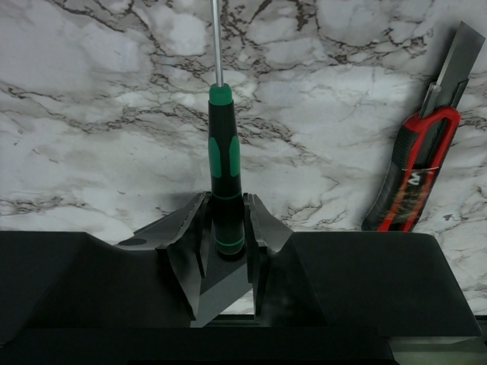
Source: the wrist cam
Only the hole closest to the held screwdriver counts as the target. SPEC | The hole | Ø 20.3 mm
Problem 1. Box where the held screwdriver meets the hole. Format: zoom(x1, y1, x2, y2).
zoom(150, 130, 290, 270)
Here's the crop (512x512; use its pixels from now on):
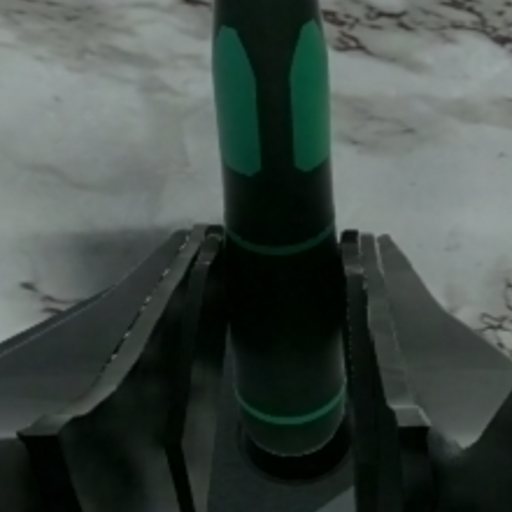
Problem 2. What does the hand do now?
Shift the held screwdriver 0.1 cm right and 0.2 cm farther from the camera. Then push it straight in.
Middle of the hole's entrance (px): x=297, y=432
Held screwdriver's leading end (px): x=292, y=420
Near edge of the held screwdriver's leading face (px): x=295, y=460
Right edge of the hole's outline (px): x=352, y=427
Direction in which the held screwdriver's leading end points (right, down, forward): [0.01, 0.77, 0.64]
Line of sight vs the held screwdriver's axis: 37°
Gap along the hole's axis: 0.6 cm
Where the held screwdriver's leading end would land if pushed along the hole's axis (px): x=294, y=441
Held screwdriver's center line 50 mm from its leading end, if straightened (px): x=277, y=209
